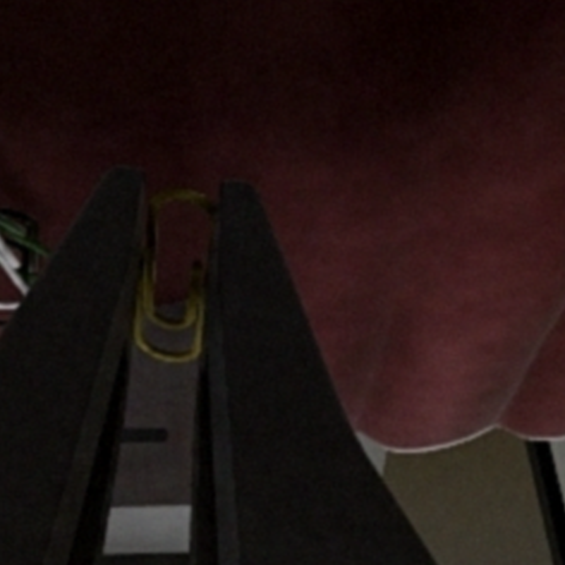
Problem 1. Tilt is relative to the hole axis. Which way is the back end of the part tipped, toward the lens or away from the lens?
Away from the lens

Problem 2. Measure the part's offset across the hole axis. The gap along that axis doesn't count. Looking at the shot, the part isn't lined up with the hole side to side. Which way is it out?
Right

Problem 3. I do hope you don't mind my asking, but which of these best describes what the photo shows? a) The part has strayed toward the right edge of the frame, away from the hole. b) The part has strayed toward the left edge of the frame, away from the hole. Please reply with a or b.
a

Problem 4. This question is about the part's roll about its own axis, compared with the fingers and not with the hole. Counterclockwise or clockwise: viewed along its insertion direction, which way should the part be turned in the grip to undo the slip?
It should be turned counterclockwise in the grip.

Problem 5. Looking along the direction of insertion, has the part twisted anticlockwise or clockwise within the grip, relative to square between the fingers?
clockwise

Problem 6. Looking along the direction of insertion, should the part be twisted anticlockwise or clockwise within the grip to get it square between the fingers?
anticlockwise

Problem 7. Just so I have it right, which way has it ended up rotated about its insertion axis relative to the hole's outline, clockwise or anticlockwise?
Clockwise

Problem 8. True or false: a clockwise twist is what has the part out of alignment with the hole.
True
